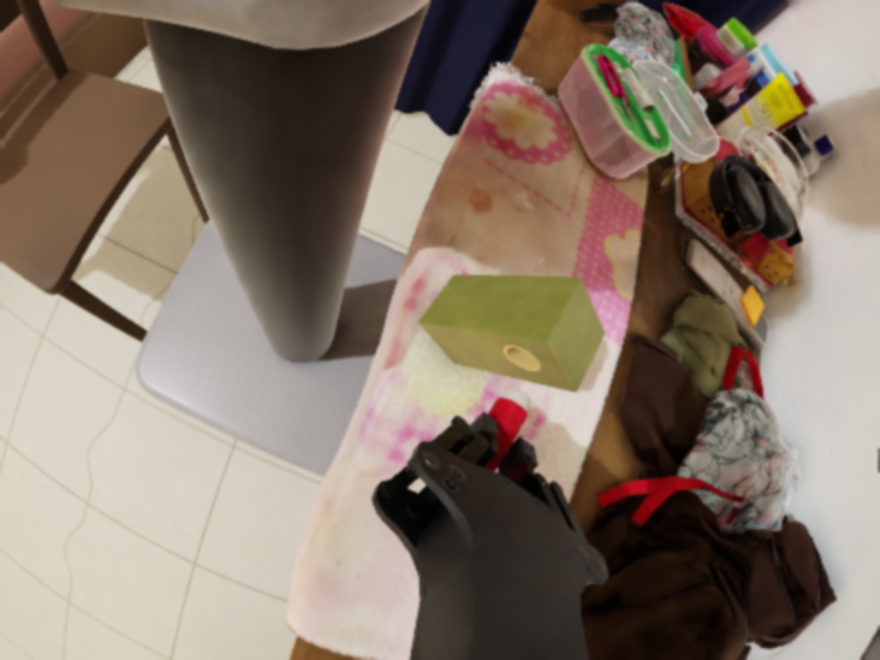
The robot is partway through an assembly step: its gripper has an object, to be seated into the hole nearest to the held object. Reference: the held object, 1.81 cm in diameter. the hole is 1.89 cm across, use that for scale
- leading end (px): [519, 395]
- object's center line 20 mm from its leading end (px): [500, 428]
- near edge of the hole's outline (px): [525, 352]
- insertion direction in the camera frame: [0.54, -0.76, 0.36]
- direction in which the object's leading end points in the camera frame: [0.53, -0.76, 0.36]
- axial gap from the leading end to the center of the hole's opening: 20.4 mm
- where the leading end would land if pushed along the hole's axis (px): [537, 363]
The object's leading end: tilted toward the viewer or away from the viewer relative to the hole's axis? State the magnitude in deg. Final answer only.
away, 0.3°
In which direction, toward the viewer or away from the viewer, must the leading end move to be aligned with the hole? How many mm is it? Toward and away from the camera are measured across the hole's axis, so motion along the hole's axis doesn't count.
Unclear from this view: probably between 2.0 mm toward and 8.0 mm away. A closer look or another angle would help.
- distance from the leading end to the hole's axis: 9.9 mm
